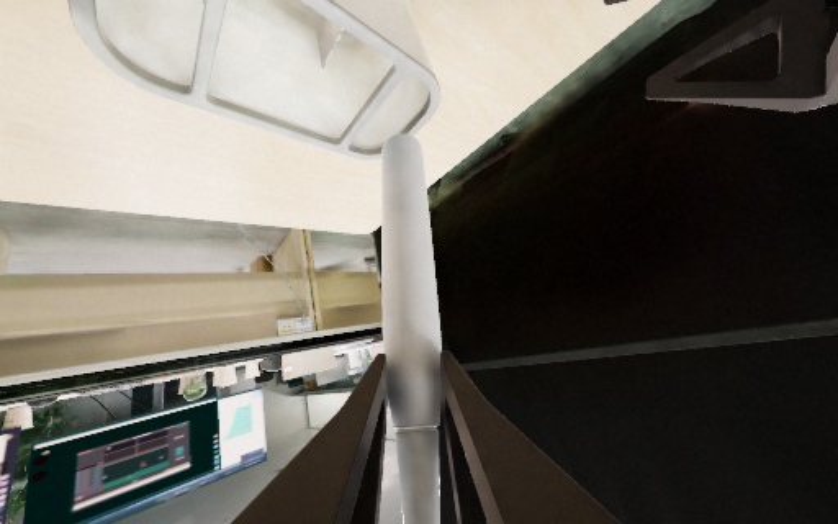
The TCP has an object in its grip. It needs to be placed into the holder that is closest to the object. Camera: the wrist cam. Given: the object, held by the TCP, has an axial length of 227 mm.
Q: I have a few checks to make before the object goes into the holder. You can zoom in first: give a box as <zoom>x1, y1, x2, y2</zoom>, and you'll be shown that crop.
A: <zoom>210, 30, 480, 300</zoom>
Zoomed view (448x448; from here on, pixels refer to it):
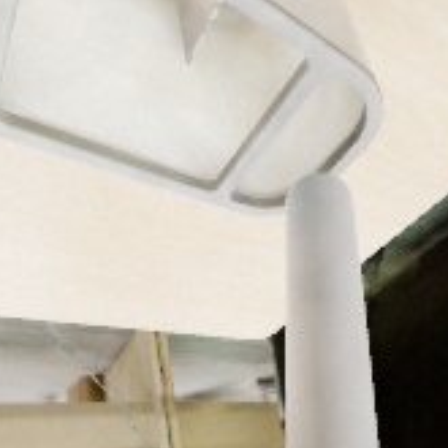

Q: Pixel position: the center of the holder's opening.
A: (302, 157)

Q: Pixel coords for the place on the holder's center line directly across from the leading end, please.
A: (313, 202)

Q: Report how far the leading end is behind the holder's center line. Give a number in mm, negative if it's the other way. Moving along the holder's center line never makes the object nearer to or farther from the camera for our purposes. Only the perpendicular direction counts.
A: -0.5

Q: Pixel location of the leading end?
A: (319, 200)

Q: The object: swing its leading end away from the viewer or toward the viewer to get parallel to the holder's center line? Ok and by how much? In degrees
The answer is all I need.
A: 14.2° toward

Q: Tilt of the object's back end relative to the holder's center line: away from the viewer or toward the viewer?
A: Toward

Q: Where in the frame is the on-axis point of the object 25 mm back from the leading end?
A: (322, 250)

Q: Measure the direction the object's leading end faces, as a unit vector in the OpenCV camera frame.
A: [-0.06, -0.87, 0.49]

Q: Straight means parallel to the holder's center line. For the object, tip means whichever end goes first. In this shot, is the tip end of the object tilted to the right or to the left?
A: It's tilted to the right.

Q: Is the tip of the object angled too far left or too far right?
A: Too far right

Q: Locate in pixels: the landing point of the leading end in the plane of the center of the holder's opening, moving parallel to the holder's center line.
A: (308, 154)

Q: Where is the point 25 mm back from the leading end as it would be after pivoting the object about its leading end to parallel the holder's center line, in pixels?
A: (334, 259)

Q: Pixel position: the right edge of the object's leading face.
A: (352, 194)
